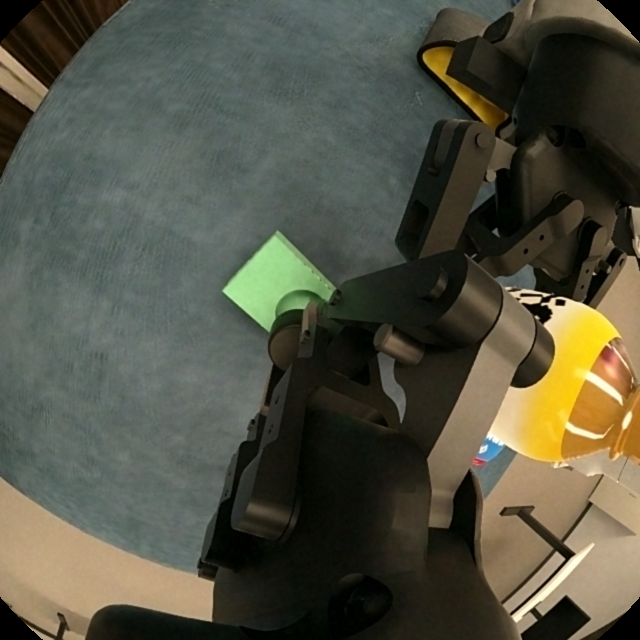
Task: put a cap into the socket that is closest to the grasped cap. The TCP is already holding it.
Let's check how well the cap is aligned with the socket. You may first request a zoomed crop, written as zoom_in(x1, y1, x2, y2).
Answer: zoom_in(220, 270, 350, 400)
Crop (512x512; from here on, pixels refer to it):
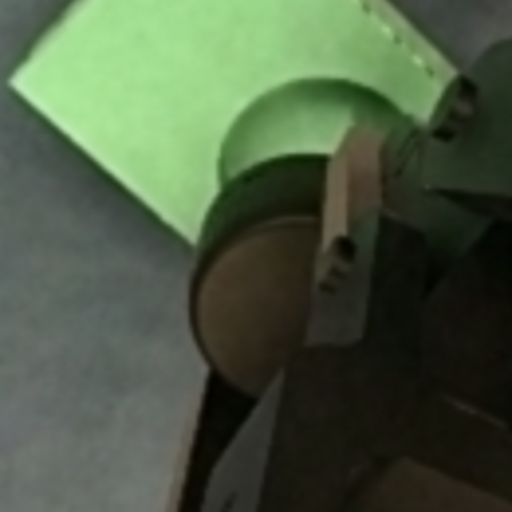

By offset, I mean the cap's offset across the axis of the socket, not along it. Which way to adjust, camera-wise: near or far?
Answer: Near.
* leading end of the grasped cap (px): (307, 252)
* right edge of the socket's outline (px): (425, 174)
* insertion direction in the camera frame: [-0.07, -0.43, 0.90]
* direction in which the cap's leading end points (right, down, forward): [-0.05, -0.43, 0.90]
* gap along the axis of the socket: 20.9 mm
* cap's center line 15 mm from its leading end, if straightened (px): (308, 311)
